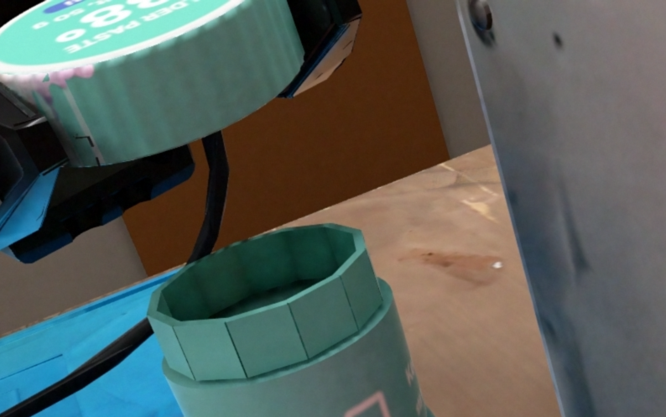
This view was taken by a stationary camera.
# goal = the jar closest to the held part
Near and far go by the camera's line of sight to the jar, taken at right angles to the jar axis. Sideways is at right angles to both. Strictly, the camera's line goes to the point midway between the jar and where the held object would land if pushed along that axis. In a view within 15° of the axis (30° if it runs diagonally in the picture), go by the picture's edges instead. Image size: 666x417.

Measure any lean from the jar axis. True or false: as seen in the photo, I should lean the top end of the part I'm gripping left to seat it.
False

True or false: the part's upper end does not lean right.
true

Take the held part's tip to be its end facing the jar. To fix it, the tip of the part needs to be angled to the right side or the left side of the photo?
It needs to be angled to the left side.

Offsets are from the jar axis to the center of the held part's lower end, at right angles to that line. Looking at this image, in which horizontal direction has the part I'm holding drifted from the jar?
To the left.

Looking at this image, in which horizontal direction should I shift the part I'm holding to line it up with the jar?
To the right.

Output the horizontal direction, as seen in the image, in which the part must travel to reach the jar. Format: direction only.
right

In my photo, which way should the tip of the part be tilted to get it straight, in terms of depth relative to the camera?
Toward the camera

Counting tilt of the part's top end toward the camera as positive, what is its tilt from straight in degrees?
9°
